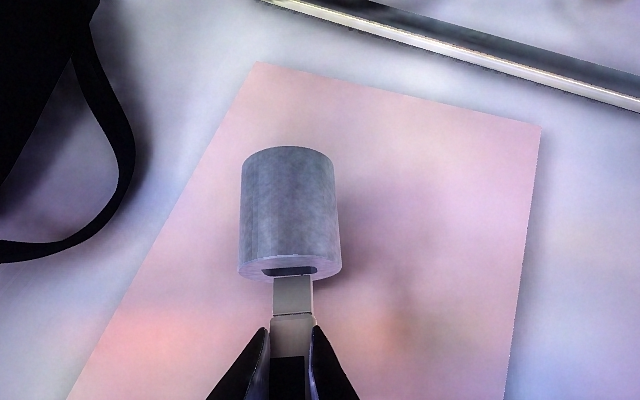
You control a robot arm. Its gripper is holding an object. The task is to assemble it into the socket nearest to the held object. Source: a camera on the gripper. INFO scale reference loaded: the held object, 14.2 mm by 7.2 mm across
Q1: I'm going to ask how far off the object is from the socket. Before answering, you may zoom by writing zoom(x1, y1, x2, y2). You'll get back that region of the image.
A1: zoom(150, 180, 370, 400)
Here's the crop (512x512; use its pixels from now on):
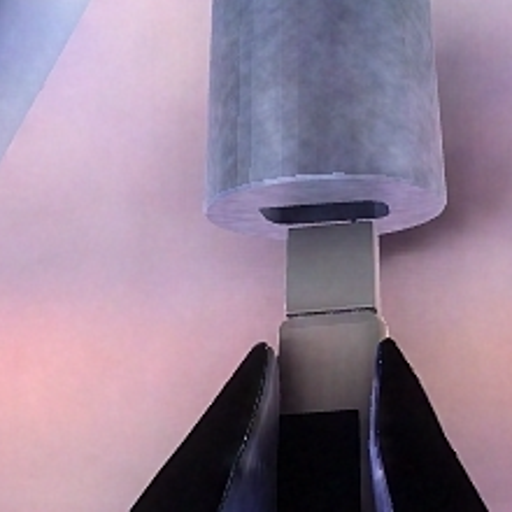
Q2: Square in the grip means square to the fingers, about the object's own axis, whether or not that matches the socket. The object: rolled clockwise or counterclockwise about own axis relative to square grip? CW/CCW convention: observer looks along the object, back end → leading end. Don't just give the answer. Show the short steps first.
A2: Across its leading end, its midline runs from [290, 233] to [375, 224]
Square in the fingers, that would run from [289, 231] to [376, 226]
So it's rolled about 6° counterclockwise
So: counterclockwise
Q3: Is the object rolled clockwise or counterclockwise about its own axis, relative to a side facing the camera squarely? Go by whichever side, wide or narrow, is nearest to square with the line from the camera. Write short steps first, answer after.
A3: Across its leading end, its midline runs from [290, 233] to [375, 224]
Square to the camera, that would run from [289, 229] to [376, 228]
So it's rolled about 12° counterclockwise
So: counterclockwise
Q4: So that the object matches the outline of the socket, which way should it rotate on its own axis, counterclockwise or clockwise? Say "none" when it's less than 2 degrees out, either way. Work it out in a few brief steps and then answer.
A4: Across its leading end, its midline runs from [290, 233] to [375, 224]
Matched to the socket, that would run from [289, 231] to [376, 225]
So it's rolled about 4° counterclockwise
So: clockwise
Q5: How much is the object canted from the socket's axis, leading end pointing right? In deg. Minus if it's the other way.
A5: 1
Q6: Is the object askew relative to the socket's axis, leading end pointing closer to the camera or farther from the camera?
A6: farther
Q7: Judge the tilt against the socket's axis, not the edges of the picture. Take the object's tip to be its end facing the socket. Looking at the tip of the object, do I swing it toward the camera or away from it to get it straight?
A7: Toward
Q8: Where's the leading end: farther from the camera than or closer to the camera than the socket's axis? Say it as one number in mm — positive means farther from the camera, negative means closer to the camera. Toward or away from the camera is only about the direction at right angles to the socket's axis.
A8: -0.4
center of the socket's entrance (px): [326, 213]
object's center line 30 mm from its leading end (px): [333, 469]
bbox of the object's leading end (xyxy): [286, 218, 378, 238]
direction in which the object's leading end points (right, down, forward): [-0.04, -0.83, 0.55]
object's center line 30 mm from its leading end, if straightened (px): [338, 471]
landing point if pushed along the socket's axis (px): [332, 212]
